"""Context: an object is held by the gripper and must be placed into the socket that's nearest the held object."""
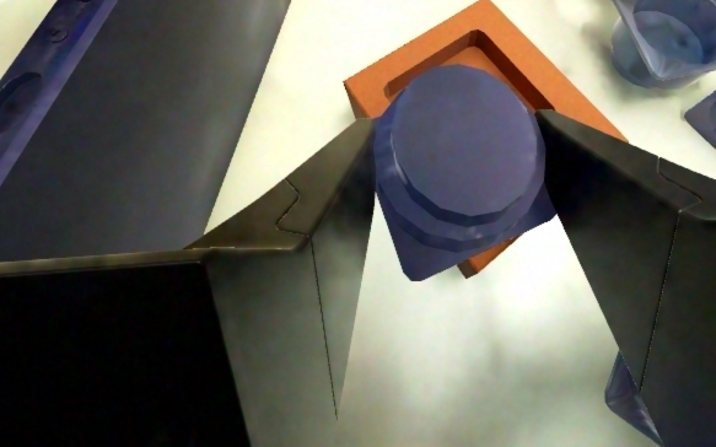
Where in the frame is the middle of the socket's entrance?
x=469, y=101
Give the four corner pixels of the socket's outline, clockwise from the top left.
x=379, y=88, x=478, y=26, x=561, y=115, x=458, y=195
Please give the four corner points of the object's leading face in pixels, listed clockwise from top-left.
x=354, y=128, x=489, y=79, x=561, y=215, x=408, y=287
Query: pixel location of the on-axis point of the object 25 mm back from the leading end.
x=462, y=139
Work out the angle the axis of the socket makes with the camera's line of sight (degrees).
25°
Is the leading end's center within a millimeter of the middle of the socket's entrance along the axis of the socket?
No
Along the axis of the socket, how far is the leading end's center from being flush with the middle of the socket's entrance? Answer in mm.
14.9 mm
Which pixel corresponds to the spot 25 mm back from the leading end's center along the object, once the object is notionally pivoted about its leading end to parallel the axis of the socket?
x=462, y=140
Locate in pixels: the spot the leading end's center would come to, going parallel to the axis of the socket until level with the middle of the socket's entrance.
x=450, y=183
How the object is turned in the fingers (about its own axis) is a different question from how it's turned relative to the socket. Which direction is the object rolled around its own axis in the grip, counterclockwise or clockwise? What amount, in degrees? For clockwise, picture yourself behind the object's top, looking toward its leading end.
Counterclockwise, 19°
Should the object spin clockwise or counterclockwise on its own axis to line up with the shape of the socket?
Counterclockwise
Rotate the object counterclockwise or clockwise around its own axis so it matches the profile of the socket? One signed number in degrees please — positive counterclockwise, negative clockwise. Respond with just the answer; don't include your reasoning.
14
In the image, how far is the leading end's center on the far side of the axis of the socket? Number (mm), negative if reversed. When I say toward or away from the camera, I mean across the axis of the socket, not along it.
-27.9
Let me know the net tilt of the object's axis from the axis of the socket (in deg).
1°
